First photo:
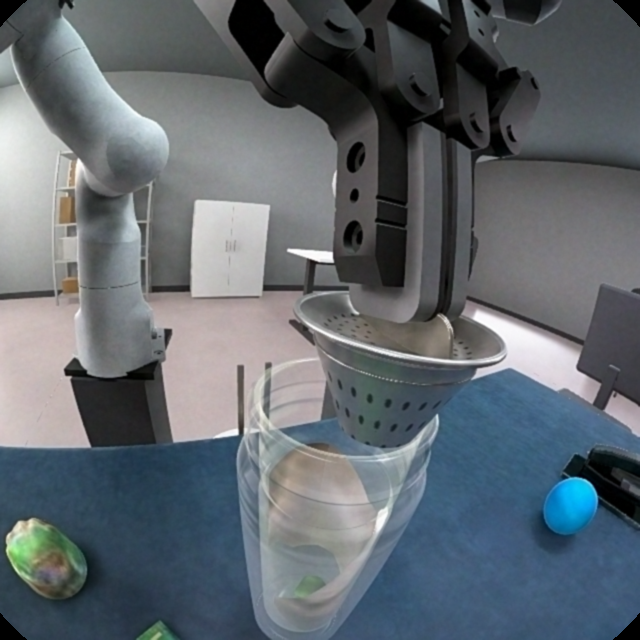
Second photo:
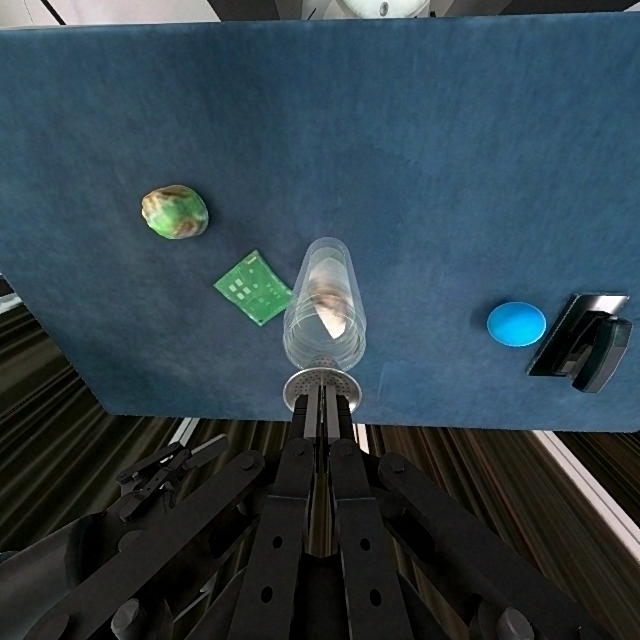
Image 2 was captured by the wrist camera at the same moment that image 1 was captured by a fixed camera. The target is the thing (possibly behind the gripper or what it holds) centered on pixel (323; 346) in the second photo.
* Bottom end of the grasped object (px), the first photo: (377, 422)
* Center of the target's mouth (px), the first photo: (345, 396)
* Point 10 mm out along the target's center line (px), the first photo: (351, 365)
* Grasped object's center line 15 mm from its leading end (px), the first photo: (391, 368)
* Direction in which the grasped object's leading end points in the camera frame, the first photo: [-0.13, 0.95, 0.28]
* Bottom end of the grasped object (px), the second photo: (322, 365)
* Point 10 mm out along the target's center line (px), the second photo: (323, 356)
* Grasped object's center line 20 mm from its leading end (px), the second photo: (322, 388)
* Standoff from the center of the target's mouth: 2 mm
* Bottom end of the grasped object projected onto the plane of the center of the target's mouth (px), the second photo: (322, 364)
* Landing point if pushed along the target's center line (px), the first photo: (375, 427)
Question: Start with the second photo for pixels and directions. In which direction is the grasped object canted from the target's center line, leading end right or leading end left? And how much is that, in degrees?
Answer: 1 degree left
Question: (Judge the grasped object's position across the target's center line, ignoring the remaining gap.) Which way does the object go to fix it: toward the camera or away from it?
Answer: Toward the camera, 16 mm.
